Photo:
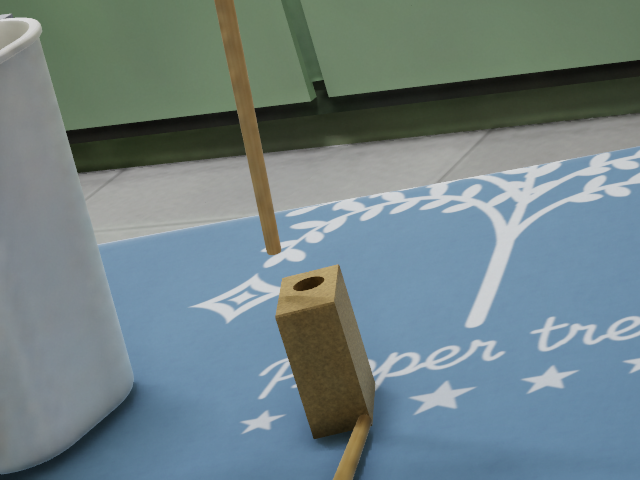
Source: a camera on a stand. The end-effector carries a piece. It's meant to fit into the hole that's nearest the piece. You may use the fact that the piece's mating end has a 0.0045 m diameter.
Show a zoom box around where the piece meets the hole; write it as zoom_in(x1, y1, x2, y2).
zoom_in(200, 130, 380, 310)
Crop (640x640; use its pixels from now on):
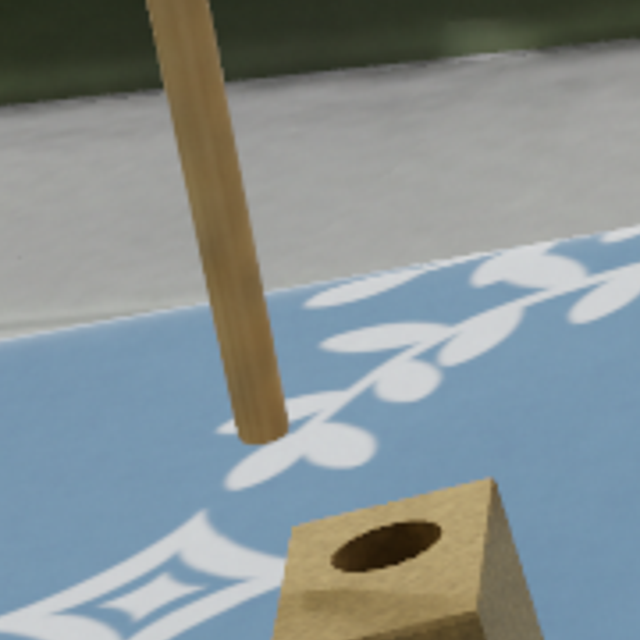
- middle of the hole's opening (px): [386, 546]
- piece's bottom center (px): [265, 438]
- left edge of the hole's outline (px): [331, 563]
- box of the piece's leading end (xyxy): [238, 429, 291, 447]
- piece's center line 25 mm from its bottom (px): [204, 136]
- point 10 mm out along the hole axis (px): [351, 433]
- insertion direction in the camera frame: [0.28, 0.90, 0.34]
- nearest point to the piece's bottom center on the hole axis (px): [341, 401]
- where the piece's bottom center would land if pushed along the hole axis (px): [310, 584]

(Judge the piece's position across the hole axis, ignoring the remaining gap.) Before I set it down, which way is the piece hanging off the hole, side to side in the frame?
Left

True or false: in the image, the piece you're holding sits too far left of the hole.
True

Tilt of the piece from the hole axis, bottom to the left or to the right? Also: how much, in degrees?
left, 6°

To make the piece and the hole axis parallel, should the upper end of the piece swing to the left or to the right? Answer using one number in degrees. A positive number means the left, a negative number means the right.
6

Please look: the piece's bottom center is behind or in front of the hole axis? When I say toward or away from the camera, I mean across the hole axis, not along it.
in front

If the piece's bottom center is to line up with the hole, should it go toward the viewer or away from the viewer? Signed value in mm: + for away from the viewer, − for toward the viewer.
3.0
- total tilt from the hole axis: 7°
